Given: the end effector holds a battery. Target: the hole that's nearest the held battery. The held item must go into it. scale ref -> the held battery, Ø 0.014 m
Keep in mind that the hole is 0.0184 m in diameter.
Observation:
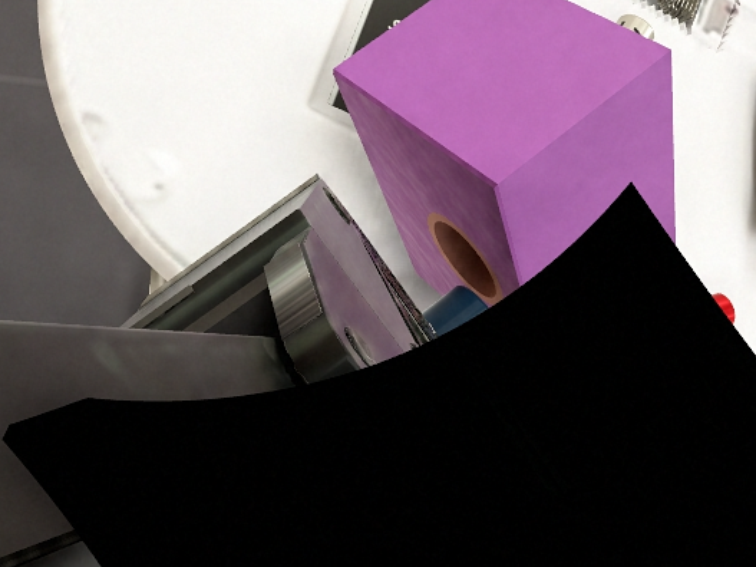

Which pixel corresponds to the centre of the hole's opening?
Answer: (464, 260)
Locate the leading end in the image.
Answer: (482, 313)
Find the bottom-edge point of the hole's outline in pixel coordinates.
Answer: (494, 297)
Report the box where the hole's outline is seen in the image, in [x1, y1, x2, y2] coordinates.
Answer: [433, 221, 496, 297]
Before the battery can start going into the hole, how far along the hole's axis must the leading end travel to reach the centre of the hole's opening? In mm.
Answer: 5.9 mm
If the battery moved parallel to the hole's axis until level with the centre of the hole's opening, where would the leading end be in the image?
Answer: (506, 294)
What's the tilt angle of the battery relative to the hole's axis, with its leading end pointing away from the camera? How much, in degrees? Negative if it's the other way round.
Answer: 0
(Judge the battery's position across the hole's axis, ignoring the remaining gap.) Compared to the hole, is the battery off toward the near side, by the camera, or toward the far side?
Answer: Toward the near side, 7.5 mm.
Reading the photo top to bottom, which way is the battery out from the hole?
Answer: Toward the bottom
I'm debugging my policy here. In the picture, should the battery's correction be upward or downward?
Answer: Upward
